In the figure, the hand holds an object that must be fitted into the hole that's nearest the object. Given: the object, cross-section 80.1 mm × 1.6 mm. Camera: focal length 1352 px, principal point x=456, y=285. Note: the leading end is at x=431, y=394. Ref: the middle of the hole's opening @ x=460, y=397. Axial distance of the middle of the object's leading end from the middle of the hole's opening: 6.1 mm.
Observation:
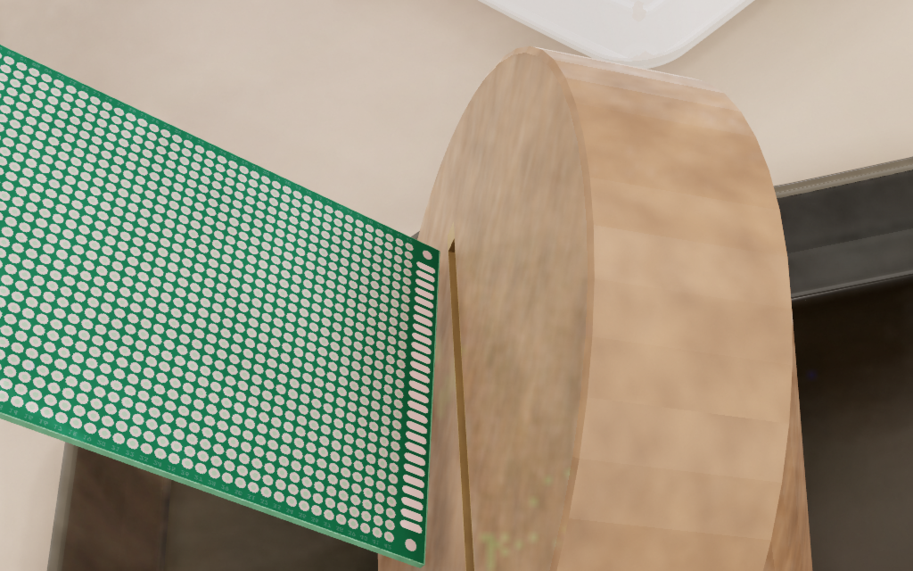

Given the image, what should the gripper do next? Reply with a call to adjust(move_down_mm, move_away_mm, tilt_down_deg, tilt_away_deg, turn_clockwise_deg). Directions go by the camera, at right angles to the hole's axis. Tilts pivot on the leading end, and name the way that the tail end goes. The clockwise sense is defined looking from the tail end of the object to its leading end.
adjust(-0.2, -0.1, 14, 11, 1)

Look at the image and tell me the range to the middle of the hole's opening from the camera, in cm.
28.0 cm

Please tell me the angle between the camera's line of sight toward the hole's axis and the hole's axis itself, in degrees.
75°

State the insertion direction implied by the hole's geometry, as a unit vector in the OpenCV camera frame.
[0.96, 0.14, 0.25]

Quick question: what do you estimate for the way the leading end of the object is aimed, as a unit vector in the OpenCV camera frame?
[0.84, 0.38, 0.39]

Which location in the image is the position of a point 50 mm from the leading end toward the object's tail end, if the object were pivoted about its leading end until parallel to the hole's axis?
x=185, y=363

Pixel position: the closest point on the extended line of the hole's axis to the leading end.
x=431, y=393

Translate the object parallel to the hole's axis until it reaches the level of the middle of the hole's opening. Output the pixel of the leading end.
x=460, y=398
